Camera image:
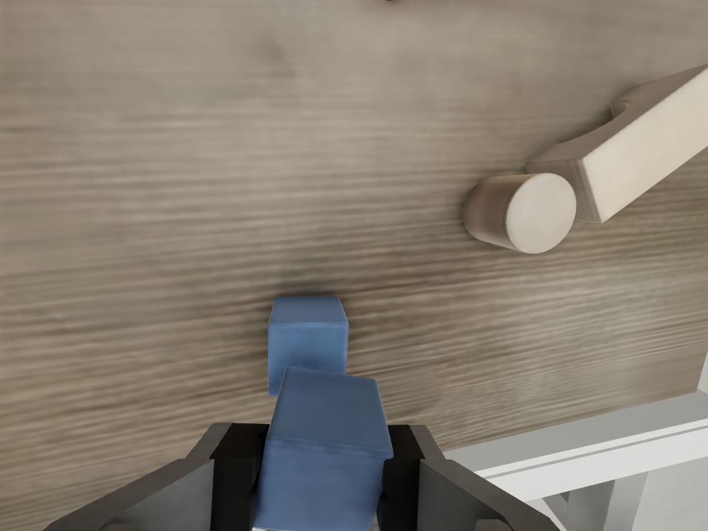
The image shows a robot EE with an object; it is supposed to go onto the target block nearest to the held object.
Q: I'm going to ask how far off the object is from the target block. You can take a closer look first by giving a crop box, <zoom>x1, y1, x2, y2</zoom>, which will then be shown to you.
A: <zoom>160, 211, 480, 531</zoom>
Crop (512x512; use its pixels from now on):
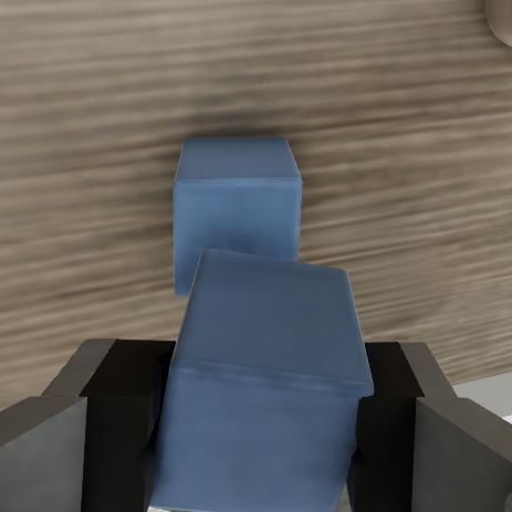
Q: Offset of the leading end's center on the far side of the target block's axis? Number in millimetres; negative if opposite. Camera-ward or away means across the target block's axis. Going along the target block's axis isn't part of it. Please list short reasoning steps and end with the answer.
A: Leading end at (263, 313), target block at (238, 240)
Gap along the axis ≈ 13.4 mm
Pushed straight on, it lands at (259, 271)
Its miss has a component of 33.2 px away from the camera
Scale that way ≈ 3.77 px/mm
Offset = 33.2 / 3.77 = 8.8 mm
Final answer: 8.8
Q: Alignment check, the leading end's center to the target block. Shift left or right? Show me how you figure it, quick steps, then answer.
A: Leading end at (263, 313), target block at (238, 240)
Gap along the axis ≈ 13.4 mm
Pushed straight on, it lands at (259, 271)
Its miss has a component of 18.7 px right
Scale that way ≈ 4.42 px/mm
Offset = 18.7 / 4.42 = 4.2 mm
Final answer: left
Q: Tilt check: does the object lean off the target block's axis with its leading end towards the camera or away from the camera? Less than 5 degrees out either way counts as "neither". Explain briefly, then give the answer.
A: If it were straight, the object would be seen about 42° from end-on
It's seen about 42° from end-on
Its tail end leans 42 - 42 = 0°
Final answer: neither
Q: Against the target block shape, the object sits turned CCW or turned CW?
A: CW
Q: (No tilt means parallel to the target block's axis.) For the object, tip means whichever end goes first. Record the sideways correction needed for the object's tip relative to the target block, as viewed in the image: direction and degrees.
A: Left, 7°
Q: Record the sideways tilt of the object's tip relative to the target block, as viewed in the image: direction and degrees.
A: Right, 7°
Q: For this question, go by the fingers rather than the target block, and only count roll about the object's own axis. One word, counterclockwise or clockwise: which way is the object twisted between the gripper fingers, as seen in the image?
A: clockwise
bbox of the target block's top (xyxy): [171, 178, 303, 300]
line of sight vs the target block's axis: 33 degrees
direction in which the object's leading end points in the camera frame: [-0.05, -0.27, 0.96]
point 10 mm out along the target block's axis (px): (239, 268)
